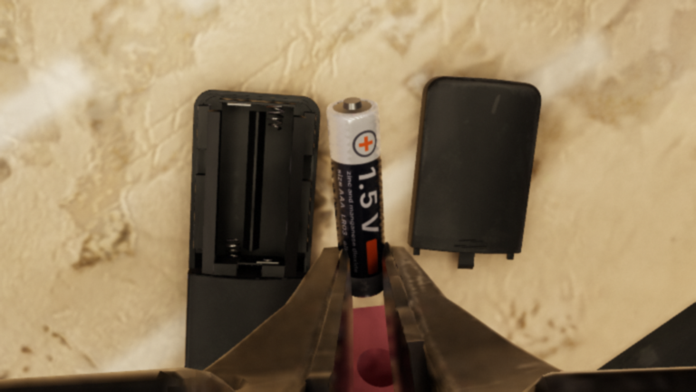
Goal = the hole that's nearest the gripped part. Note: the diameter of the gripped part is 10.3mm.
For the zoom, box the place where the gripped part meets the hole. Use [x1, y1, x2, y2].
[170, 92, 470, 392]
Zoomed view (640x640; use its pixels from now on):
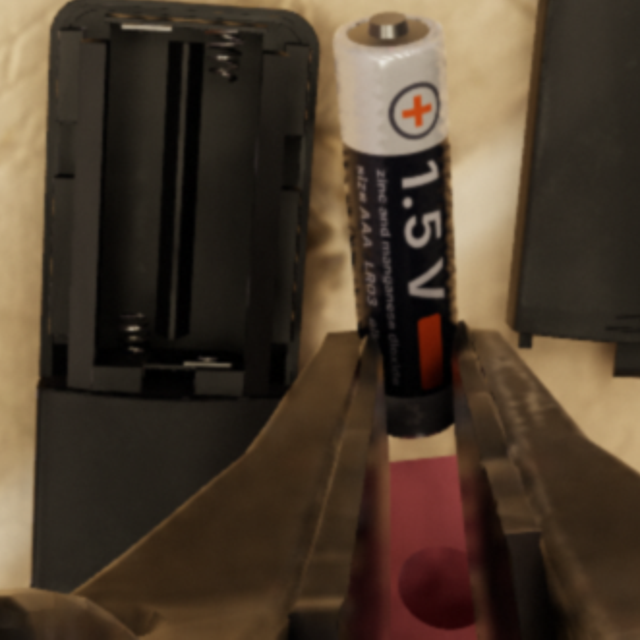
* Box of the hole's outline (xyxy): [397, 546, 491, 629]
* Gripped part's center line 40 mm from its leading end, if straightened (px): [484, 118]
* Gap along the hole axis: 24.1 mm
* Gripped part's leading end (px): [413, 411]
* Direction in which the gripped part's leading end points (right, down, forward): [0.06, 0.87, 0.48]
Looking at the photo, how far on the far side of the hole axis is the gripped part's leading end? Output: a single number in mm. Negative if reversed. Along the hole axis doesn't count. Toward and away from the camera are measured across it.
3.6
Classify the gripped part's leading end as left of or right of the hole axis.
Left
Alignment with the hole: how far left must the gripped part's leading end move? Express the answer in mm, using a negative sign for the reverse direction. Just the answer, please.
-8.4
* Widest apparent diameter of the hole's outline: 96 px
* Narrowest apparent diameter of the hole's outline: 80 px
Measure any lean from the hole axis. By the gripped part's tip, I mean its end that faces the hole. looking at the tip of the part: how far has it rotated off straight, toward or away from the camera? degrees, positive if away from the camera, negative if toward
-11°
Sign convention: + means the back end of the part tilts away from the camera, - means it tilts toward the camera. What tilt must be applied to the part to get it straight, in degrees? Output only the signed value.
-11
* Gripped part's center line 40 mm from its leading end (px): [390, 61]
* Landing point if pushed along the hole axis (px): [381, 541]
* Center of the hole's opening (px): [444, 587]
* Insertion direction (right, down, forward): [-0.14, 0.73, 0.67]
